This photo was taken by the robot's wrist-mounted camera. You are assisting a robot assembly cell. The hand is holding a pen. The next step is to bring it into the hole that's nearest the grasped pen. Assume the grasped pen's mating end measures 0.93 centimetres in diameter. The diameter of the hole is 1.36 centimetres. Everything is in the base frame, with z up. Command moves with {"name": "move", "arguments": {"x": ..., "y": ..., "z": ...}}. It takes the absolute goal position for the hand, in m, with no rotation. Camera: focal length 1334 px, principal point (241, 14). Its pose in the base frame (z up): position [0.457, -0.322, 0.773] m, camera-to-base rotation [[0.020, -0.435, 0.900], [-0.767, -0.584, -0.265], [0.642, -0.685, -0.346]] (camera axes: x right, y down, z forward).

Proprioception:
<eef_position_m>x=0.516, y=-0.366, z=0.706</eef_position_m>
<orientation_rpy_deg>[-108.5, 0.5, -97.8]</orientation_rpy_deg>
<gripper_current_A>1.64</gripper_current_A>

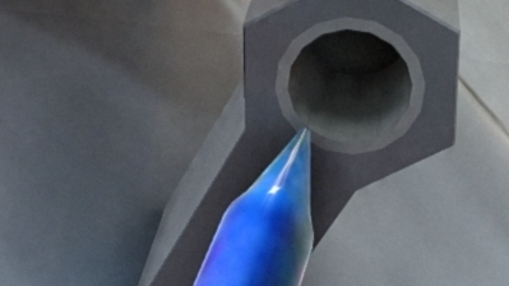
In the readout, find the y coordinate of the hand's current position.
-0.366
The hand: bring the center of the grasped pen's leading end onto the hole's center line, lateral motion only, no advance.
{"name": "move", "arguments": {"x": 0.516, "y": -0.366, "z": 0.713}}
